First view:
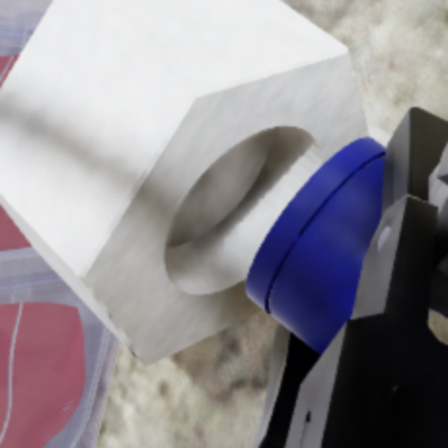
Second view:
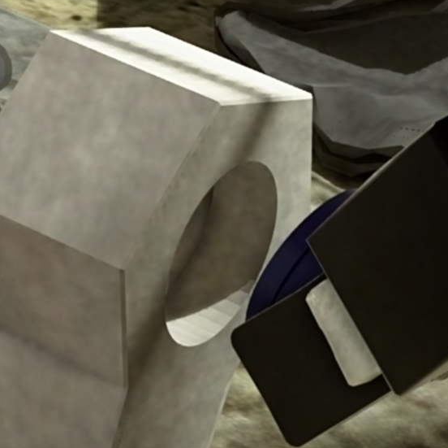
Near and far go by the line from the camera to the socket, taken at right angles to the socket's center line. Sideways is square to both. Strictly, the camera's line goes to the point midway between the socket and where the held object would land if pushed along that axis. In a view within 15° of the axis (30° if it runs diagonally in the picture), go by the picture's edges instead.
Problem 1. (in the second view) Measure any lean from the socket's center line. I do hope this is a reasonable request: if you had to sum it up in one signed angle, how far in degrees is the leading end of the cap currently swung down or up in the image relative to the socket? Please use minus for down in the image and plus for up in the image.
+14°

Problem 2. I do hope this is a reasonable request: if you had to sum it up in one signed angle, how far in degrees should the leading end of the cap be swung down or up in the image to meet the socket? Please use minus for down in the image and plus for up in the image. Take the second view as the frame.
-14°

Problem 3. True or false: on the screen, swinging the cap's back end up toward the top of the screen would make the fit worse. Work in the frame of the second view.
False

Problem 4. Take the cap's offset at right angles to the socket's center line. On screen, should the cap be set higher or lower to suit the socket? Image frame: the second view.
lower

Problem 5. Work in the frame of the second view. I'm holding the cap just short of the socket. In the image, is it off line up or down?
up

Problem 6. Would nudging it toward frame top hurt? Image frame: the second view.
Yes

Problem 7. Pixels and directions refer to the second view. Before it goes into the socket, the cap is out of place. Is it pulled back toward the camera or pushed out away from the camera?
Pushed out

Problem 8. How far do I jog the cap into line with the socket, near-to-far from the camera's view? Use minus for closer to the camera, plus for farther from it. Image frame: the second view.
-6.1 mm

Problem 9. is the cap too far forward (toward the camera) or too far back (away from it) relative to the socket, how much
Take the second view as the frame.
too far back, 6.1 mm
